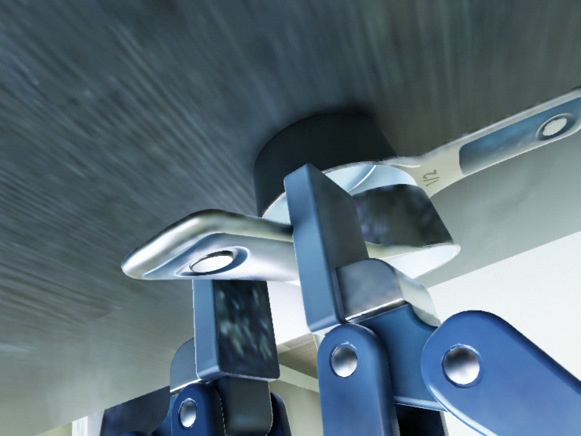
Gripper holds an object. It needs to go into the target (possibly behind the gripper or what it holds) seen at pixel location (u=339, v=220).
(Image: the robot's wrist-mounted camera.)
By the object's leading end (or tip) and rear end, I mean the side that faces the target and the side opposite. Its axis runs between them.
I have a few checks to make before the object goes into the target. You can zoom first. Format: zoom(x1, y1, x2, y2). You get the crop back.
zoom(190, 40, 500, 350)
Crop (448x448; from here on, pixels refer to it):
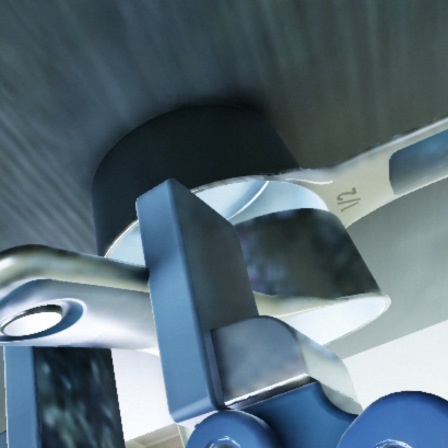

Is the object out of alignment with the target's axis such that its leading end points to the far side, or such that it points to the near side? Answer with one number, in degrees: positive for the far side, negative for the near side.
-11

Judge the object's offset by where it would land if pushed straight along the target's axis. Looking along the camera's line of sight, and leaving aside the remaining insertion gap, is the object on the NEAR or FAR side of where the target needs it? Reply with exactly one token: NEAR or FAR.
NEAR

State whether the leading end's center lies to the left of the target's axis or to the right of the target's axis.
right

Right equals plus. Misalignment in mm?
7.5 mm

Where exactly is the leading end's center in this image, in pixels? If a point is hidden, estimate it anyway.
[243, 256]

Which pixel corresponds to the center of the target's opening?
[216, 260]

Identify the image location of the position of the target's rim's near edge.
[189, 196]

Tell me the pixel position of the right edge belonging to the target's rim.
[328, 218]

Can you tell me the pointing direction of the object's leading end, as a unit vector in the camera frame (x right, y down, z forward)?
[-0.30, -0.88, 0.37]

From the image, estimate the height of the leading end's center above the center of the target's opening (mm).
10.0

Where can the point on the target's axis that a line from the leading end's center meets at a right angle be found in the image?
[226, 288]

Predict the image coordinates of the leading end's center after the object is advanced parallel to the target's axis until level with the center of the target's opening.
[231, 227]
